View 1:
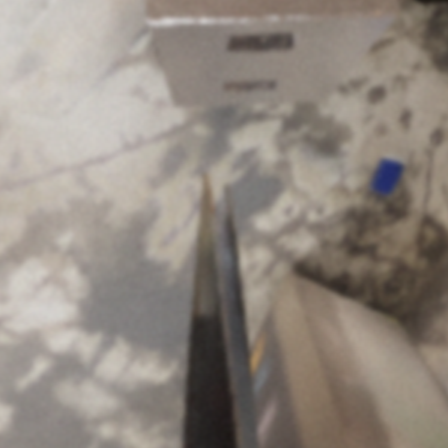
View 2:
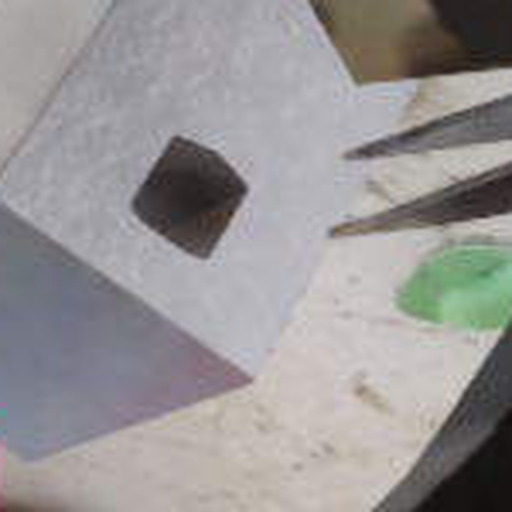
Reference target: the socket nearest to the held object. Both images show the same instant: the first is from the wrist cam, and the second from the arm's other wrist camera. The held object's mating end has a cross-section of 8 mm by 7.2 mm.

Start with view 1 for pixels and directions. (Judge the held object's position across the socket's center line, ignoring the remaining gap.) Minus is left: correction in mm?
6.6 mm

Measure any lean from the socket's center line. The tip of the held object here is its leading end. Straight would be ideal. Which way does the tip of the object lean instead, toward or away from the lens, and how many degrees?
Away from the lens, 8°

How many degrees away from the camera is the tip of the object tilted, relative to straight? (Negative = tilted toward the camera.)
8°

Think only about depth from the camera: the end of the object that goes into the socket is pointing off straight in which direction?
Away from the camera
